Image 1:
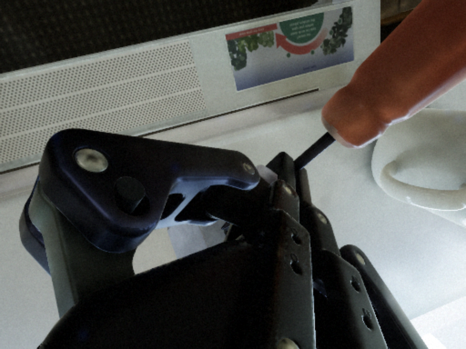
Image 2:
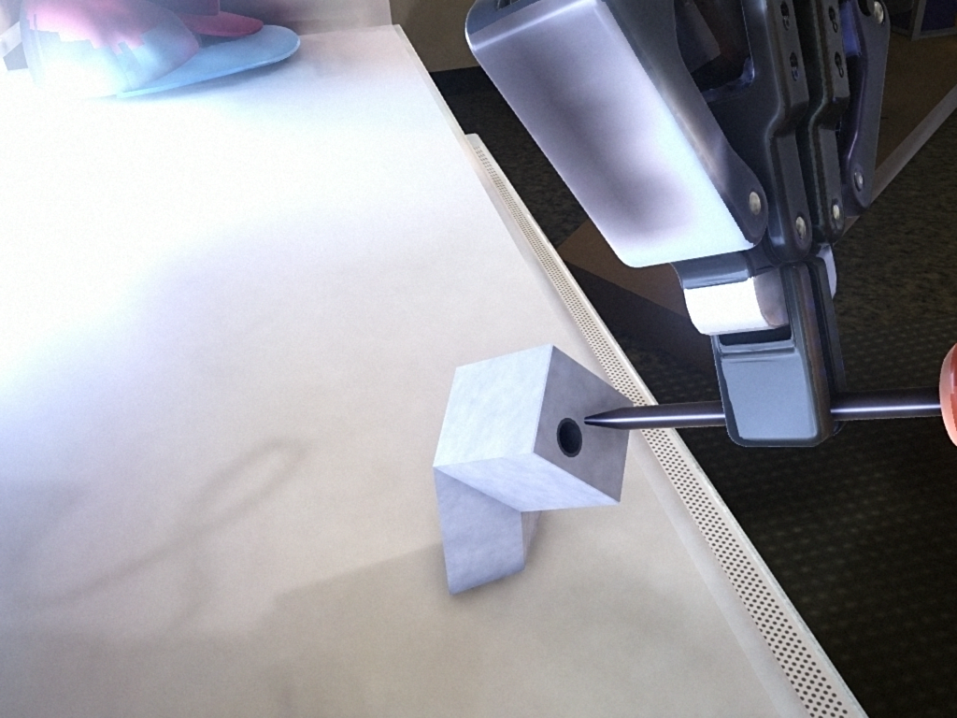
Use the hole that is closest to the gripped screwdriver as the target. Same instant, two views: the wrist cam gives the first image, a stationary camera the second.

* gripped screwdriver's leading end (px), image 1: [222, 228]
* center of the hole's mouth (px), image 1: [230, 233]
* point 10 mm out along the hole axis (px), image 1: [239, 226]
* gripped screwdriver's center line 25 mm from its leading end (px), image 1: [247, 207]
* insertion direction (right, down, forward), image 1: [-0.57, 0.59, 0.58]
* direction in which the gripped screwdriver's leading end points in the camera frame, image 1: [-0.61, 0.61, 0.51]
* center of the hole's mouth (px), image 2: [569, 437]
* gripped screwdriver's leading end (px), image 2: [586, 420]
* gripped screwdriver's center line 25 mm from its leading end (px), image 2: [668, 416]
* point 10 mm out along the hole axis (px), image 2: [600, 432]
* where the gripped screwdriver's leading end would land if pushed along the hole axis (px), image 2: [582, 421]
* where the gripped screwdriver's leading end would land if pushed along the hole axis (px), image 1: [221, 229]

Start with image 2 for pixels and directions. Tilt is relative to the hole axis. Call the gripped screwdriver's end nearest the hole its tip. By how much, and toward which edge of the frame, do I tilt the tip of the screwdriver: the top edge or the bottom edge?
4.9° toward the bottom edge

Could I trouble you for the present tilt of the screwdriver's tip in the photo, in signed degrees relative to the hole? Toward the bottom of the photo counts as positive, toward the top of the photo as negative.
-4.9°

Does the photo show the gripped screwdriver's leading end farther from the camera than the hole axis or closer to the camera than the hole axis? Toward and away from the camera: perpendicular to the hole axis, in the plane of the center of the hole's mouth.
farther

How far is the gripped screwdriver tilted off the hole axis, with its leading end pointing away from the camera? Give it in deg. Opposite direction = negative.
0.7

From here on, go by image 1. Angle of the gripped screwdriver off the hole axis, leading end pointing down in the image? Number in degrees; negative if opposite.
0.2

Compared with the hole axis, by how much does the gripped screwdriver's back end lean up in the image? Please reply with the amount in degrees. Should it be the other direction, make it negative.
0.2
